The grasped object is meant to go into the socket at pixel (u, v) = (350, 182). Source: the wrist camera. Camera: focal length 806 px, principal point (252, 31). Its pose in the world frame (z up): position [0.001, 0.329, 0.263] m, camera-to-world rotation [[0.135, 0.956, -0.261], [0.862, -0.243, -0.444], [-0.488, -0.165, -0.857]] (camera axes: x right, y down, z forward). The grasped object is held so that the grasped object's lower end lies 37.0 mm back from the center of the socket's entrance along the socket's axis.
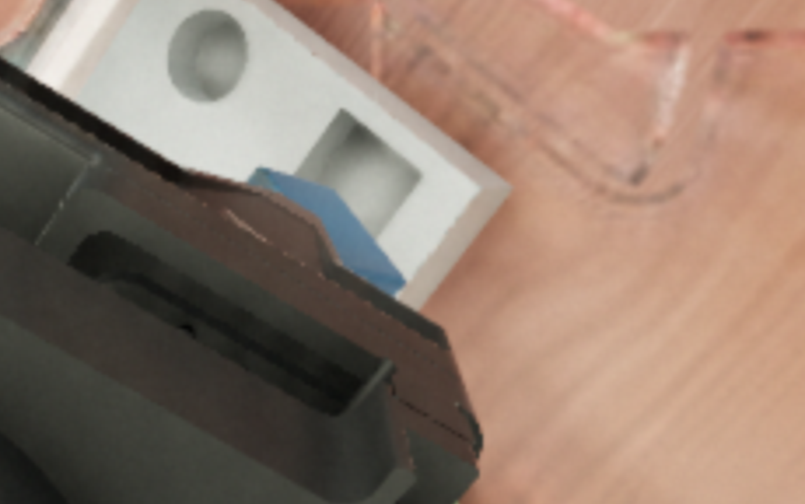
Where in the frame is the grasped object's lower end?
(328, 277)

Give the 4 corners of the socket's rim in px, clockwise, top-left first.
(341, 106), (424, 174), (359, 262), (282, 190)

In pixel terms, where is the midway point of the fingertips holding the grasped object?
(247, 270)

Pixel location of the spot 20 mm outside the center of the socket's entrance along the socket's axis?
(321, 182)

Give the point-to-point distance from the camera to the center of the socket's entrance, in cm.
24.0 cm

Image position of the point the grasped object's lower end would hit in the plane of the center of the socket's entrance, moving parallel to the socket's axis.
(382, 264)

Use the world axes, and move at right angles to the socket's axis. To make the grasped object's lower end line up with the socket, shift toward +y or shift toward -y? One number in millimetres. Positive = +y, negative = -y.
-5.5

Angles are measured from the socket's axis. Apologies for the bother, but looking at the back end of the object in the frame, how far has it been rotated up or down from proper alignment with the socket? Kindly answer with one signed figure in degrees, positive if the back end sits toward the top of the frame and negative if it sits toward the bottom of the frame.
+11°

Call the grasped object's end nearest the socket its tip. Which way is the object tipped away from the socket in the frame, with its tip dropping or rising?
dropping

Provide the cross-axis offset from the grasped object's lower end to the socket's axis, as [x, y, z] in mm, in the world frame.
[-23.8, -5.5, 0.0]

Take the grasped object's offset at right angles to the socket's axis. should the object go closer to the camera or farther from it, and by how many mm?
farther from the camera, 6.5 mm

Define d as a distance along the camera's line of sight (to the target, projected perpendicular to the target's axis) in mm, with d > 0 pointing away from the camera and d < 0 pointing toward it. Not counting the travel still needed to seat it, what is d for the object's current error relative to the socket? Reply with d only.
-6.5

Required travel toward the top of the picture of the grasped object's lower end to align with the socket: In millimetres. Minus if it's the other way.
23.5

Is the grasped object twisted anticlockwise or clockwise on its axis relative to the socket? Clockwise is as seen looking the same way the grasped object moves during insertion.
clockwise

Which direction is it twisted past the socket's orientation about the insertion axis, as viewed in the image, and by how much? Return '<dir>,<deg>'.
clockwise,5

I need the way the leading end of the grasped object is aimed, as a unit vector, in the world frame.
[0.19, 0.14, -0.97]

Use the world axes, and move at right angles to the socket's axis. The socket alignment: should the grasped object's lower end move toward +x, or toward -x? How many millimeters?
-x, 23.8 mm
